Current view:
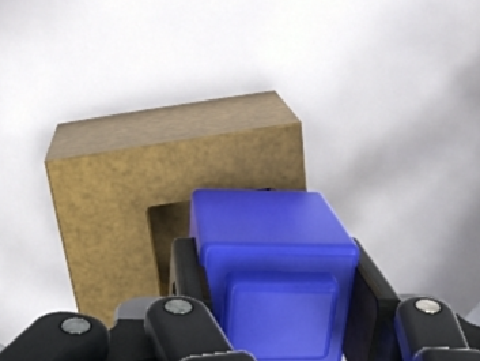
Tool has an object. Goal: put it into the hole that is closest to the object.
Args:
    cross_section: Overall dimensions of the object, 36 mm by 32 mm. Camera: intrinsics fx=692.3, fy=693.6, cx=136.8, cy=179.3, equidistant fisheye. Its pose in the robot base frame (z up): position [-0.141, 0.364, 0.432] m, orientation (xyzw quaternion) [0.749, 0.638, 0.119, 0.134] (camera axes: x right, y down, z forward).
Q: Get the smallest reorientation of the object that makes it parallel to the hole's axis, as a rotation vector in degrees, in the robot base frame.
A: [-1, 3, 0]

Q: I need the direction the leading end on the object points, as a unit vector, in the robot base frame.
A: [0.05, 0.02, -1.00]

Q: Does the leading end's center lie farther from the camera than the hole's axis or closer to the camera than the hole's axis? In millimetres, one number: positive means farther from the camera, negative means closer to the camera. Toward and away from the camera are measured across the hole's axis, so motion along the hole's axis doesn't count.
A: -0.3

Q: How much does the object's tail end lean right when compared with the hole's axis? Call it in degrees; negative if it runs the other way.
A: -1

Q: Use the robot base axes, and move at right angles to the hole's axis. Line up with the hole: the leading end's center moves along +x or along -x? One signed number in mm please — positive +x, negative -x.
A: 2.0

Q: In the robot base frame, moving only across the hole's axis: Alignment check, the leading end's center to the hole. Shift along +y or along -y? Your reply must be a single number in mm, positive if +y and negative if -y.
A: -9.8

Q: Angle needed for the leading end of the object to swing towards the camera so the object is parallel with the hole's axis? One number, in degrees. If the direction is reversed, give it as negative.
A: 3

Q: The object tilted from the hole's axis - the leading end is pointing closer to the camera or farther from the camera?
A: farther

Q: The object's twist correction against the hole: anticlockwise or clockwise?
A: The twist correction is anticlockwise.

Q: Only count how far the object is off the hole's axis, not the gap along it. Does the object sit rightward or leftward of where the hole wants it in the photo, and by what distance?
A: Rightward, 10.0 mm

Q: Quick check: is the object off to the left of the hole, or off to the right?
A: It's off to the right.

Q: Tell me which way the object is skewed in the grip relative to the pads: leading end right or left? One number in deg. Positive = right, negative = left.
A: 1
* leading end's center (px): (253, 243)
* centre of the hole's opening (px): (218, 250)
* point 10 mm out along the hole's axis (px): (222, 266)
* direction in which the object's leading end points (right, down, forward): [0.02, -0.31, 0.95]
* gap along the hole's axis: 3.1 mm
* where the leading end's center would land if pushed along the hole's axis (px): (251, 238)
